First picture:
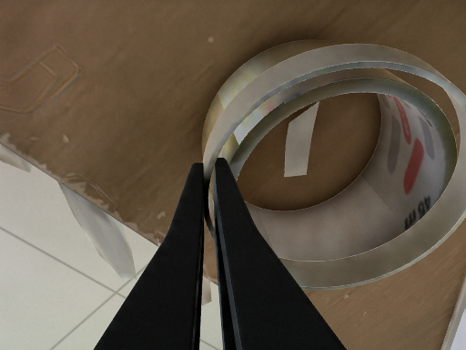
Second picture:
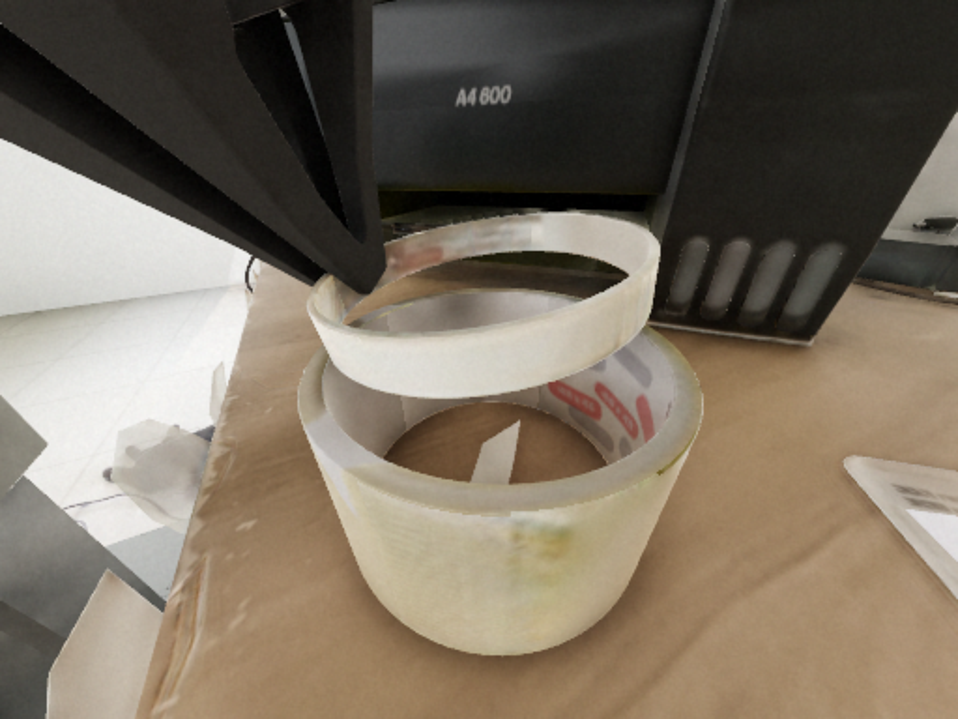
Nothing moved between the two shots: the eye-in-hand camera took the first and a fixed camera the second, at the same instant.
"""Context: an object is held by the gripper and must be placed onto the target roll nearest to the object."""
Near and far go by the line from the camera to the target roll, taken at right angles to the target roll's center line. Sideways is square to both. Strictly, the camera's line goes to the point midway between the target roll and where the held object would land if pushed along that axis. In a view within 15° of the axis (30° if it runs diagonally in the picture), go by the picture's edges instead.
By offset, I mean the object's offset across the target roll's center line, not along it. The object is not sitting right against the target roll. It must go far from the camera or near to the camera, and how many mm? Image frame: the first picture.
Far from the camera, by 16.8 mm.
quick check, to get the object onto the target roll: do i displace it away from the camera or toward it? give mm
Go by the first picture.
away from the camera, 16.8 mm
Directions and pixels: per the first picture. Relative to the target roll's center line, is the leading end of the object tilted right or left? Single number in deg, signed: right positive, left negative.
8
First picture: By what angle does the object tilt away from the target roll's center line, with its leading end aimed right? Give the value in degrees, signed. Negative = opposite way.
8
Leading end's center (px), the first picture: (332, 173)
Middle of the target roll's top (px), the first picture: (340, 199)
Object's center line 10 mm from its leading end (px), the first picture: (340, 192)
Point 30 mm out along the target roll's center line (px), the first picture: (379, 254)
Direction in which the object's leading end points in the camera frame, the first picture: [-0.05, -0.58, 0.82]
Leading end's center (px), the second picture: (482, 297)
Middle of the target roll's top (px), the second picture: (495, 347)
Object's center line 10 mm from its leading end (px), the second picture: (476, 262)
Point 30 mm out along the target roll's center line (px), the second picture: (496, 217)
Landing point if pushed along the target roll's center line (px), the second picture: (482, 319)
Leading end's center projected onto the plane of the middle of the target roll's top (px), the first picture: (325, 163)
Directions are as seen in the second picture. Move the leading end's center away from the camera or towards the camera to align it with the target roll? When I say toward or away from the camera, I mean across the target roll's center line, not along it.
Towards
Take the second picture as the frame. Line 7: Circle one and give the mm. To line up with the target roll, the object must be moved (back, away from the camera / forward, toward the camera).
Forward, toward the camera, 16.7 mm
